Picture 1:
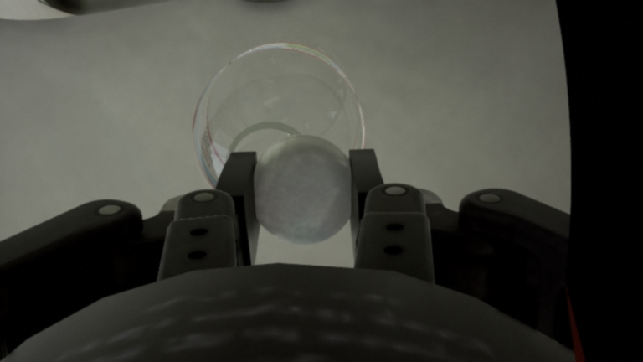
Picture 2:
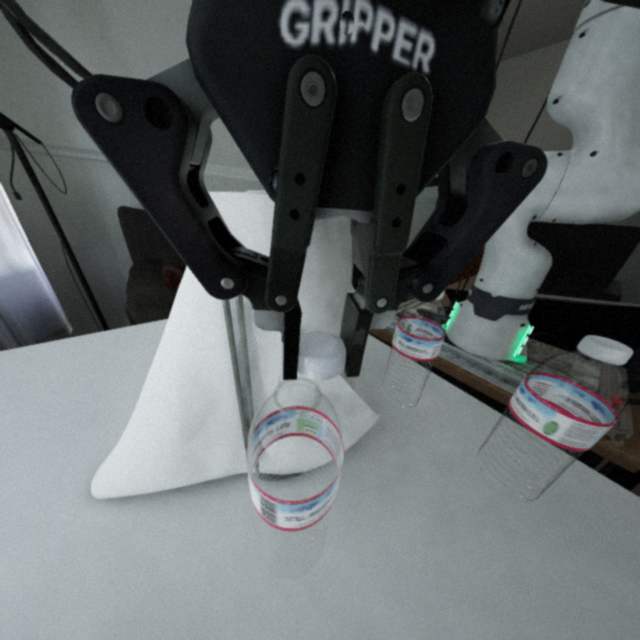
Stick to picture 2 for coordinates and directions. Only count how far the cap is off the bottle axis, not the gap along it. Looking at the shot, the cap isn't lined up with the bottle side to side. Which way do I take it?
Left

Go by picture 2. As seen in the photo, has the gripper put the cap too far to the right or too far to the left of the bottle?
It has put it too far to the right.

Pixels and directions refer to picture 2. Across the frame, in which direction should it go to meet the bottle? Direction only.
left

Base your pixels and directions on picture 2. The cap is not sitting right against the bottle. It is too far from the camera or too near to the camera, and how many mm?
Too far from the camera, by 1.9 mm.

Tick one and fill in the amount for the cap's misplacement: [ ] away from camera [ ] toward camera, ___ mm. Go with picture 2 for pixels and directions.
Away from camera, 1.9 mm

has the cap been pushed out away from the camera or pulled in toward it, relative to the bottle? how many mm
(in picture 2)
pushed out away from the camera, 1.9 mm
